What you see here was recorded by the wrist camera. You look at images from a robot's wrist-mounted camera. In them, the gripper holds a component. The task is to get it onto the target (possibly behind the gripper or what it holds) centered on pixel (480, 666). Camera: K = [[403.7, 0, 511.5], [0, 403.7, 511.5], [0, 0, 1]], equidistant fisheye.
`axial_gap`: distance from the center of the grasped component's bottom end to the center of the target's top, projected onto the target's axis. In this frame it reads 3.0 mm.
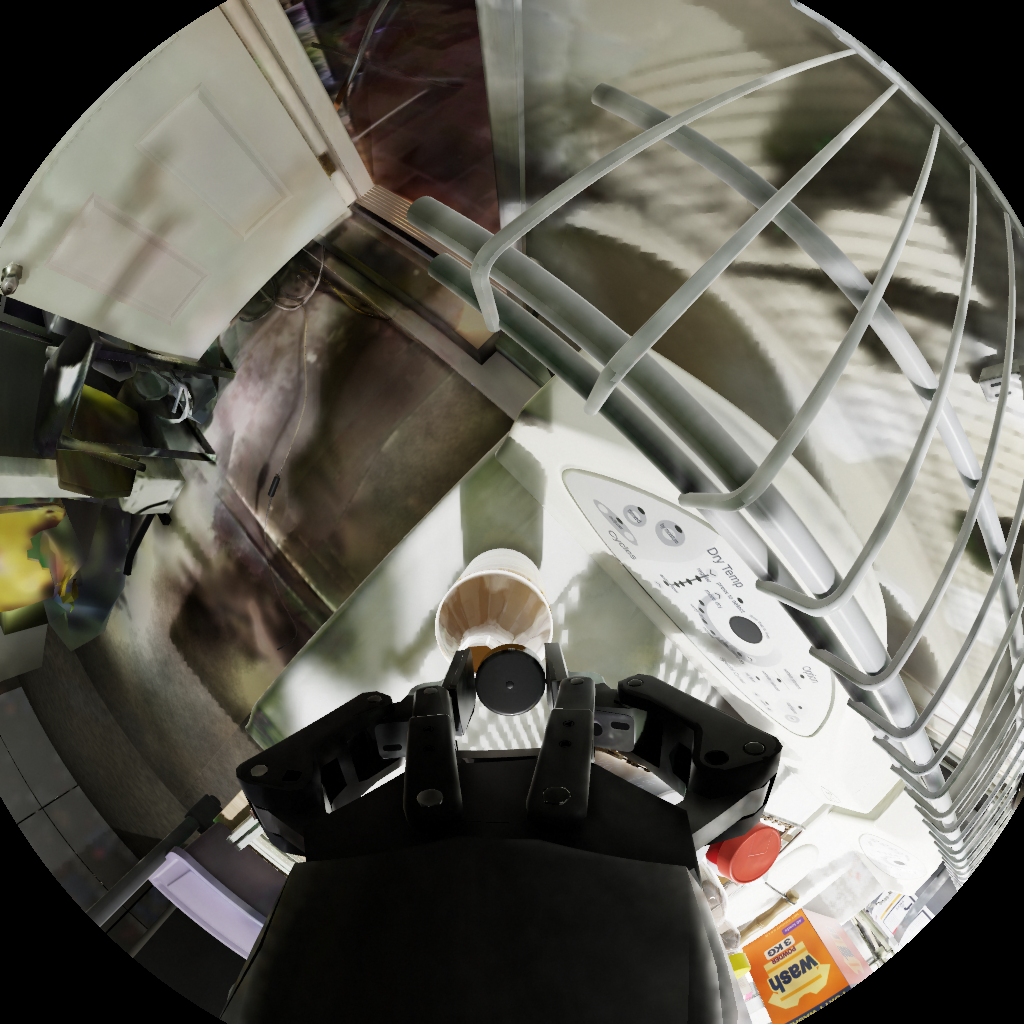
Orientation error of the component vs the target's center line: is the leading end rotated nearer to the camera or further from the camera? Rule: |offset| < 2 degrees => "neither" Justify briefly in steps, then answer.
If it were straight, the component would be seen about 25° from end-on
It's seen about 16° from end-on
Its tail end leans 25 - 16 = 9° nearer to the camera, so its leading end points further from the camera
Answer: Further
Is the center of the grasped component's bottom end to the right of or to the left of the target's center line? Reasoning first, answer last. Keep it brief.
Leading end at [511, 676], target at [480, 666]
Gap along the axis ≈ 3.0 mm
Pushed straight on, it lands at [511, 673]
Its miss has a component of 31.9 px to the right
Scale that way ≈ 2.26 px/mm
Offset = 31.9 / 2.26 = 14.1 mm
Answer: Right
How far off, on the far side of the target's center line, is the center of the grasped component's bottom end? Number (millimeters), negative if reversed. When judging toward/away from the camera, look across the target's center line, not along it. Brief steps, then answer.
Leading end at [511, 676], target at [480, 666]
Gap along the axis ≈ 3.0 mm
Pushed straight on, it lands at [511, 673]
Its miss has a component of 1.1 px further from the camera
Scale that way ≈ 2.0 px/mm
Offset = 1.1 / 2.0 = 0.6 mm
Answer: 0.6
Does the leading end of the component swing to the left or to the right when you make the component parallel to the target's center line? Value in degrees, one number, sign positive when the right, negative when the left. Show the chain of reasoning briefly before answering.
Leading end at [511, 676]
10 mm back along its center line: [509, 682]
If it were straight, that would be at [510, 686]
The difference has a component of 1.1 px to the left
At about 2.42 px/mm, that's 1.1 / 2.42 = 0.5 mm
Its tail end leans asin(0.5 / 10) = 3° that way, so its leading end points to the right
Answer: -3
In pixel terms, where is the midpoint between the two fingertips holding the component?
[509, 667]
